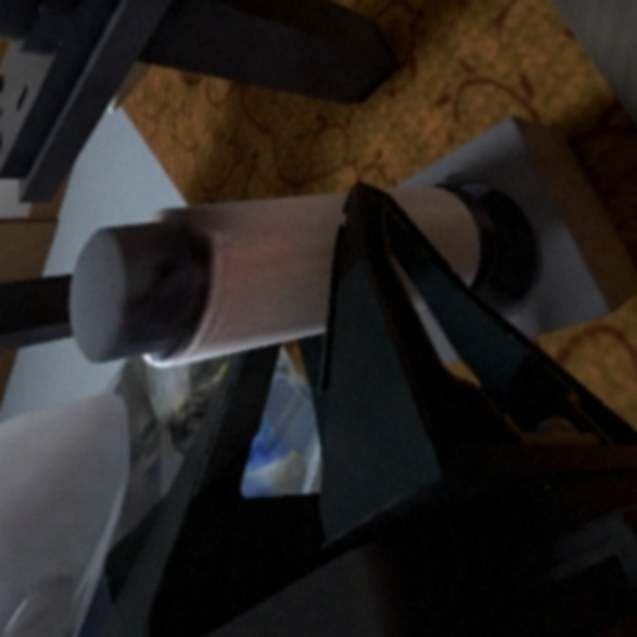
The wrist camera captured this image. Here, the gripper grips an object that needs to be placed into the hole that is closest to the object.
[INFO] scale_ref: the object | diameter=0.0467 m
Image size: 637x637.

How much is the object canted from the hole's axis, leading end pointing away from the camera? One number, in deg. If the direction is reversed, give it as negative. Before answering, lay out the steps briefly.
Leading end at [442, 242]
50 mm back along its center line: [364, 254]
If it were straight, that would be at [354, 255]
The difference has a component of 9.2 px towards the camera
At about 2.28 px/mm, that's 9.2 / 2.28 = 4.0 mm
Its tail end leans asin(4.0 / 50) = 5° that way, so its leading end points away from the camera
=> 5
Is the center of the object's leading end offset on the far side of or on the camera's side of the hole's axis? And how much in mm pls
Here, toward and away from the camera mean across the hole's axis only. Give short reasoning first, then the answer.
Leading end at [442, 242], hole at [476, 248]
Gap along the axis ≈ 2.1 mm
Pushed straight in, it lands at [444, 241]
Its miss has a component of 29.3 px away from the camera
Scale that way ≈ 2.14 px/mm
Offset = 29.3 / 2.14 = 13.7 mm
=> far side, 13.7 mm
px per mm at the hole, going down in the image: 2.7
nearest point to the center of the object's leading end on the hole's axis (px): [473, 248]
